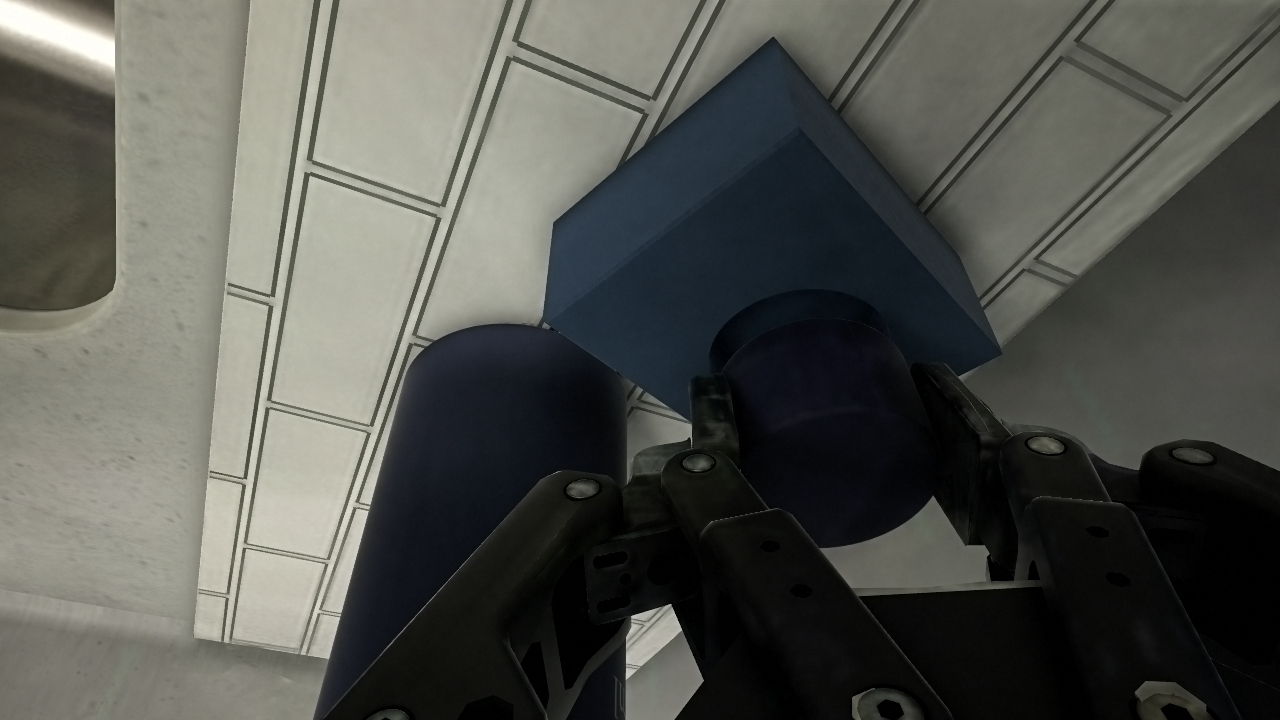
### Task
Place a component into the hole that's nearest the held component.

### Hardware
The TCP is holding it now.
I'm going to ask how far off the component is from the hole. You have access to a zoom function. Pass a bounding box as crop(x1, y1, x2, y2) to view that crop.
crop(650, 150, 1050, 550)
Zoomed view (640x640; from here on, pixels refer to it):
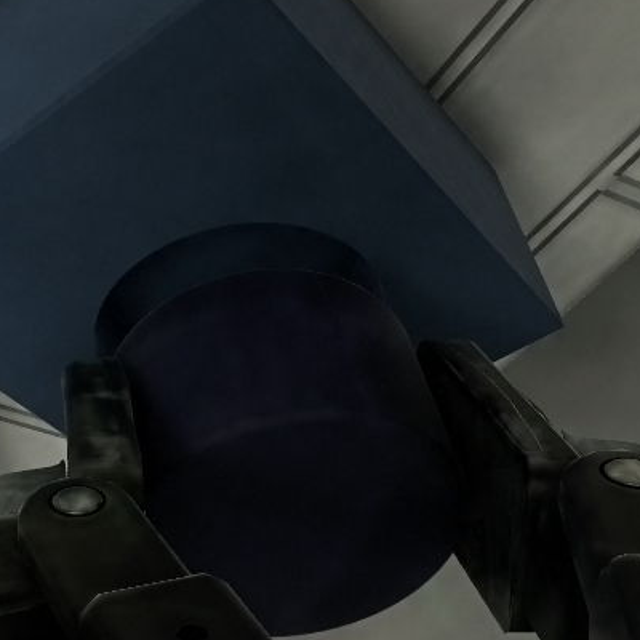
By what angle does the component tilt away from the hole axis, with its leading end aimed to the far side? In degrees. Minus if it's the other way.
+5
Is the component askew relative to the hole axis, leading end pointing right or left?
Left
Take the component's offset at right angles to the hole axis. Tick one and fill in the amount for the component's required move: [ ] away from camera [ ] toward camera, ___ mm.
Away from camera, 5.6 mm
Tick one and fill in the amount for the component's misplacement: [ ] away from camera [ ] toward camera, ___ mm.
Toward camera, 5.6 mm
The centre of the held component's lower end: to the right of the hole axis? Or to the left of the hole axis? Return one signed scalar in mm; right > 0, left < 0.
+0.8
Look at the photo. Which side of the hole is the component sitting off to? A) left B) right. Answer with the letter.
B
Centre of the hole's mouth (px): (237,330)
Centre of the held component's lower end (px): (255,385)
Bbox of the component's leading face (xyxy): [103, 264, 411, 488]
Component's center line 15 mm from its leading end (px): (274,465)
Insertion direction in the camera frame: [-0.01, -0.73, 0.68]
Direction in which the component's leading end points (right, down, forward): [-0.01, -0.66, 0.75]
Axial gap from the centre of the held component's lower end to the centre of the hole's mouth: 15.8 mm
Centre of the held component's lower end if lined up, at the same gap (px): (254,411)
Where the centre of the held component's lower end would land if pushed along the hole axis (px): (238,304)
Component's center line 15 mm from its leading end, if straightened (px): (273,472)
